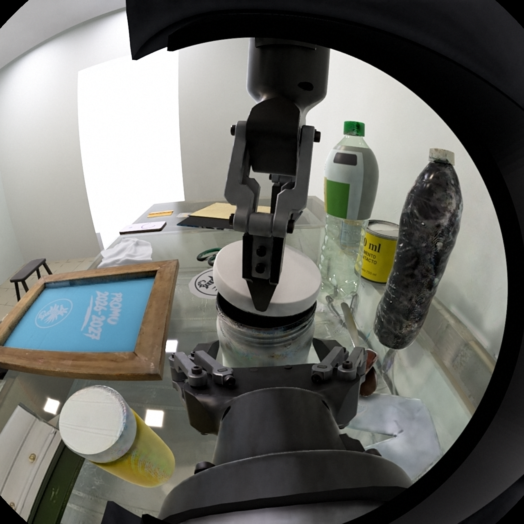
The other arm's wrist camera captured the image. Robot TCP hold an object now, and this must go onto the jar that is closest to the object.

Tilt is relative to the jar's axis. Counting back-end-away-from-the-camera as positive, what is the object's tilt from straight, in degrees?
-5 degrees
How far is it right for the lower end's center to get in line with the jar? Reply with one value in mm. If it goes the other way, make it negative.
0
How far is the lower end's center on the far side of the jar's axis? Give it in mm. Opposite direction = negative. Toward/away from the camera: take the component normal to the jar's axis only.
0
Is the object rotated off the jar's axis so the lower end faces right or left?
left
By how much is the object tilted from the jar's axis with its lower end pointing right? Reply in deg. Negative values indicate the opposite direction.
-10
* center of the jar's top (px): (266, 294)
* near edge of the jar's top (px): (265, 329)
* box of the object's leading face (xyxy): [212, 249, 317, 317]
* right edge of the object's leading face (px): (317, 285)
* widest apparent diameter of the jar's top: 100 px
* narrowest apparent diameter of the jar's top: 60 px
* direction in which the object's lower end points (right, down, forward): [-0.17, 0.82, 0.55]
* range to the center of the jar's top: 20.6 cm
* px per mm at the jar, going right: 1.2
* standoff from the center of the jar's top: 16 mm
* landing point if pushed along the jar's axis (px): (266, 293)
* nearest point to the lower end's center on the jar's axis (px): (266, 278)
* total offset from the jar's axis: 1 mm
